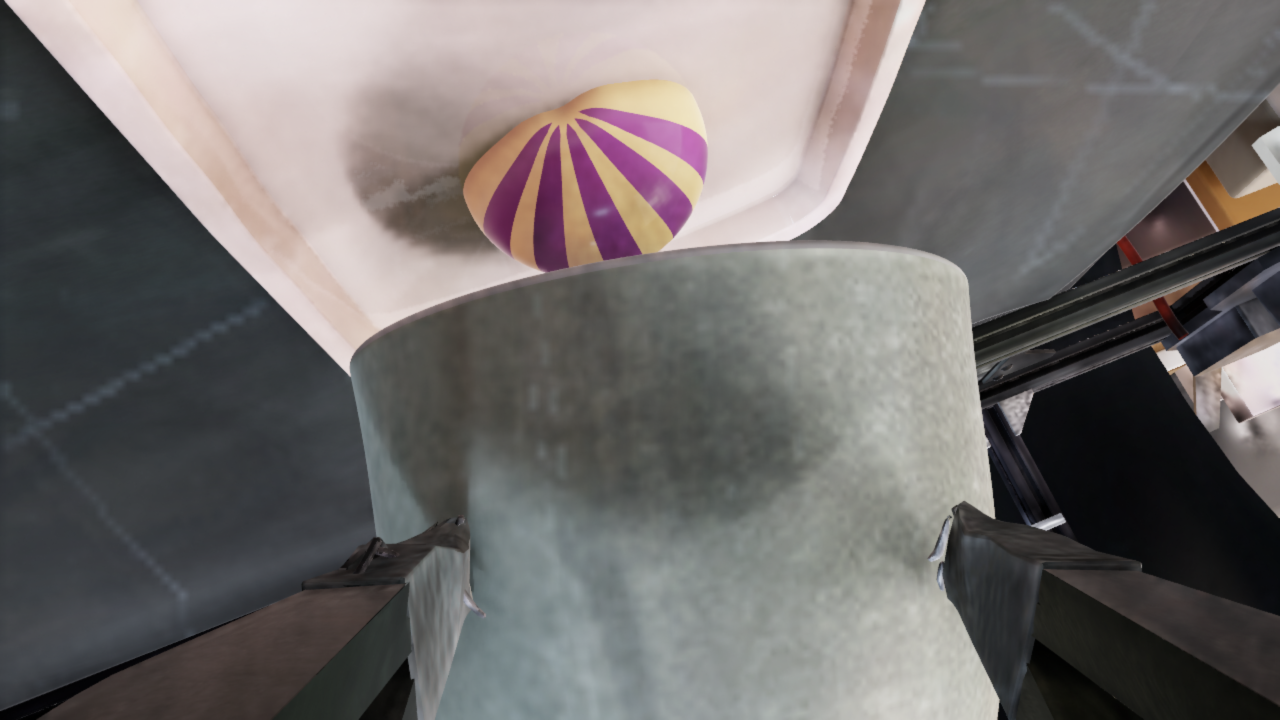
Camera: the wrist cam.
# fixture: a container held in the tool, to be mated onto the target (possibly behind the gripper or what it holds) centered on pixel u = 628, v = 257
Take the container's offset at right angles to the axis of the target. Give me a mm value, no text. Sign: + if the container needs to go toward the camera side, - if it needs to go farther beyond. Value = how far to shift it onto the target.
-4.6

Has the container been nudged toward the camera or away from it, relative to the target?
Toward it

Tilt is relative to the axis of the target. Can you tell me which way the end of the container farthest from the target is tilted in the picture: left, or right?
Left

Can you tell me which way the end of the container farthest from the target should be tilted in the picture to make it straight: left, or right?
Right

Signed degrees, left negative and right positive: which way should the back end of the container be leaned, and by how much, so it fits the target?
+15°

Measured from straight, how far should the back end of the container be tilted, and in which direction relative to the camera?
7°, toward the camera
